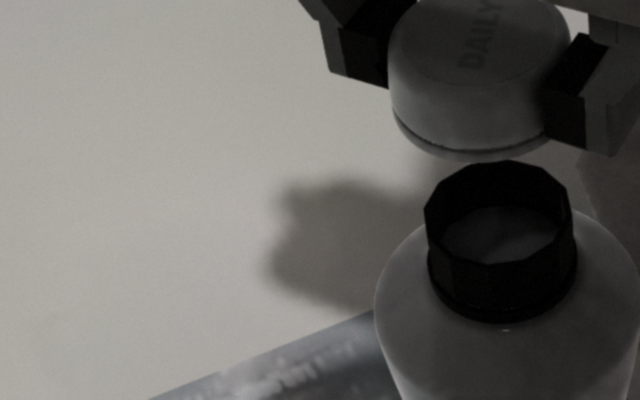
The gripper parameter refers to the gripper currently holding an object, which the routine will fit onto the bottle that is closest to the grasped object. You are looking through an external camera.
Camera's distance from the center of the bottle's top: 35.6 cm
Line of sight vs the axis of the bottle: 43°
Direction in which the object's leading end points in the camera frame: [0.15, 0.68, 0.71]
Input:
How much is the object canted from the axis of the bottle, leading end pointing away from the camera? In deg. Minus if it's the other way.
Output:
0
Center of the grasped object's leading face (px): (483, 99)
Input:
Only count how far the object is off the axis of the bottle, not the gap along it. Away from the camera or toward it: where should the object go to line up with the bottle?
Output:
Toward it
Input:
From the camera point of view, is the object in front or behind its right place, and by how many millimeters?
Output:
Behind, 4.4 mm
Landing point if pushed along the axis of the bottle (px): (494, 198)
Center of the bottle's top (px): (496, 212)
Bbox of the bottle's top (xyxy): [423, 159, 571, 268]
